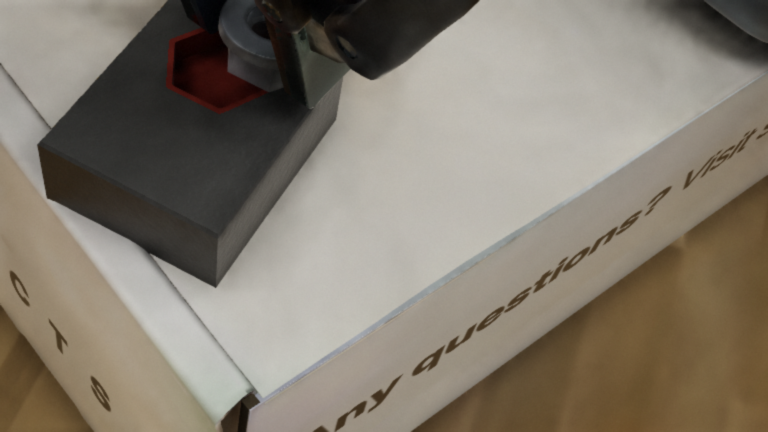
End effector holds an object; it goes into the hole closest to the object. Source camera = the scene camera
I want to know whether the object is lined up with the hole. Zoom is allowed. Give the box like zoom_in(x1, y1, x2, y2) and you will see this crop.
zoom_in(170, 0, 470, 300)
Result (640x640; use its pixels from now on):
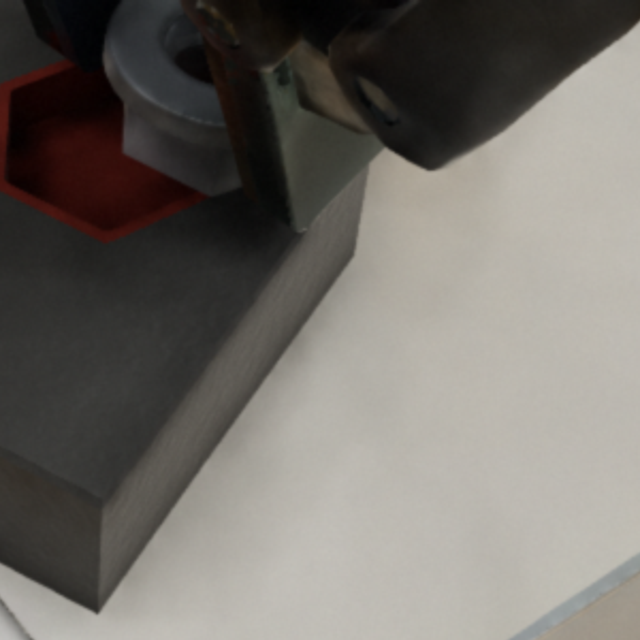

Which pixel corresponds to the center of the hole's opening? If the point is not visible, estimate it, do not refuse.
[110, 139]

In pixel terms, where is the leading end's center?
[210, 128]

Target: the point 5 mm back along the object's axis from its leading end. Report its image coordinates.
[215, 94]

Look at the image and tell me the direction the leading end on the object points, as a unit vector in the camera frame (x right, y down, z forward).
[-0.18, 0.63, 0.76]

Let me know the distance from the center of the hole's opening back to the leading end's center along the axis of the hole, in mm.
4

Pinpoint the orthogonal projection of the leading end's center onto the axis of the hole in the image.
[111, 115]

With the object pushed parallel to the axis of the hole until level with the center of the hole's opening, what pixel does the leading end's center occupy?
[208, 152]

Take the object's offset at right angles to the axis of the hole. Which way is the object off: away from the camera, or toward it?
toward

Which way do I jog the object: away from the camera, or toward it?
away

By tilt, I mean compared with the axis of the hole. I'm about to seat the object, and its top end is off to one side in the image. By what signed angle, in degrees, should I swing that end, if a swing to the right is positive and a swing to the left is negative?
-3°

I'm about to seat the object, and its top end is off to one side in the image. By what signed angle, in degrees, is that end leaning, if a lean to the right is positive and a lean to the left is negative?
3°

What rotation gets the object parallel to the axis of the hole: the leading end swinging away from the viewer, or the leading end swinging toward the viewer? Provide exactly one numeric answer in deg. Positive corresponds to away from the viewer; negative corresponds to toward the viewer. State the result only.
6

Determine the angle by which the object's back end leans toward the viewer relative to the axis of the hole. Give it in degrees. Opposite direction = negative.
-6
